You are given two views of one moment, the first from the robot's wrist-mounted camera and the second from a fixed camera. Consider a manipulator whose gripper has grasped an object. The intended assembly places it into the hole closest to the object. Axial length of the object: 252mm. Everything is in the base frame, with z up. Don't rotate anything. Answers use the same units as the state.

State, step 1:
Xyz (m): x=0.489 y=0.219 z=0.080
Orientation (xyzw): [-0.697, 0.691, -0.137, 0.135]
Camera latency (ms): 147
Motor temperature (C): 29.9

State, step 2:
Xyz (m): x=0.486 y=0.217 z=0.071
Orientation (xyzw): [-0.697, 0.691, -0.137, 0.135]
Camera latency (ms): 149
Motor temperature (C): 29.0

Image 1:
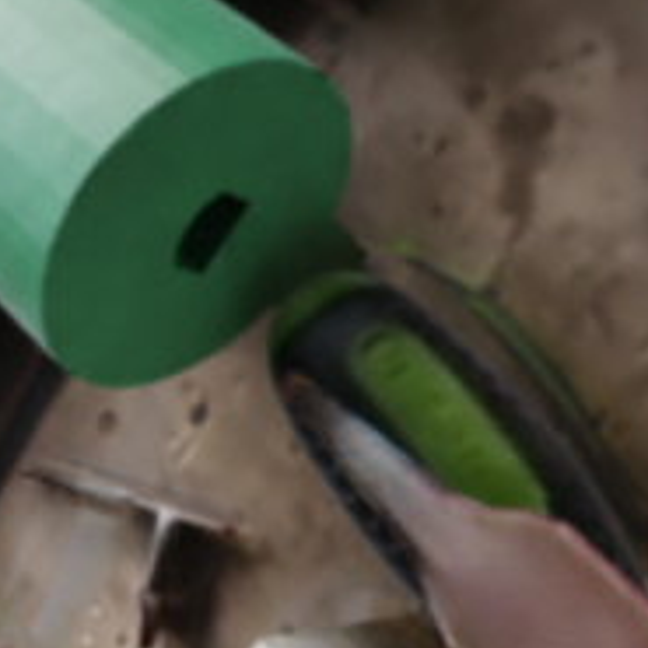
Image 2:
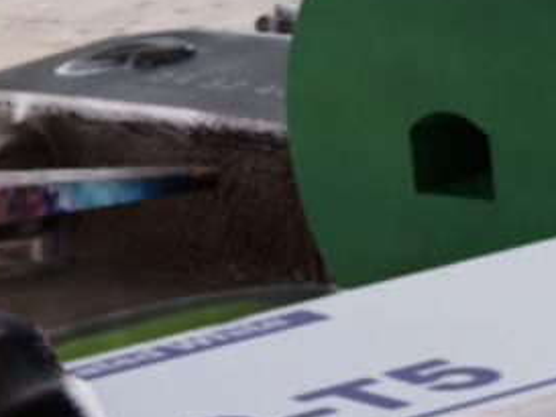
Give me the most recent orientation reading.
[-0.697, 0.691, -0.137, 0.135]

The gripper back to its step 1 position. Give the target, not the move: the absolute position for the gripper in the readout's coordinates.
x=0.489 y=0.219 z=0.080
